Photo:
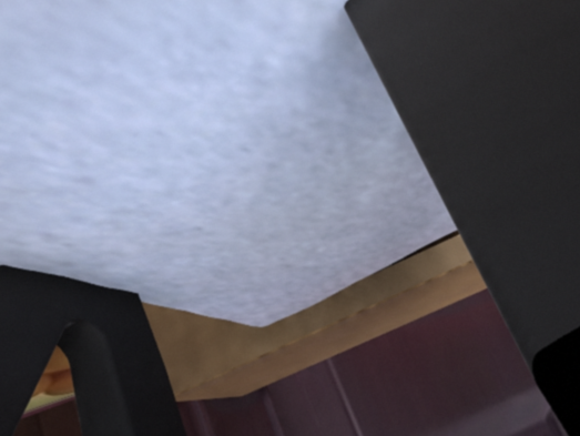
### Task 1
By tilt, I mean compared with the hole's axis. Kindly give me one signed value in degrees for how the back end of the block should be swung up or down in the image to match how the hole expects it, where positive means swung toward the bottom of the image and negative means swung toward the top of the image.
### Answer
+3°

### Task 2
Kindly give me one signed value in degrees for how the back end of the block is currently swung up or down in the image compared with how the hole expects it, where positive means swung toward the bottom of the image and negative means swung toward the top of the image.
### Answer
-3°

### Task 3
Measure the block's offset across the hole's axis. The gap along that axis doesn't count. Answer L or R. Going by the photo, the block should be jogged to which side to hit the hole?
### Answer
L

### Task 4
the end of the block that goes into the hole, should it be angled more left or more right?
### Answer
left

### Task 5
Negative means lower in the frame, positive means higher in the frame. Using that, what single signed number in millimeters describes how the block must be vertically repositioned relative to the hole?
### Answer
+5.5 mm

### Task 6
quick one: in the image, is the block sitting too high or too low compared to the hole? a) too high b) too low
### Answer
b

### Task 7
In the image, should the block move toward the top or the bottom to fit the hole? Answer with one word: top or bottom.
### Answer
top
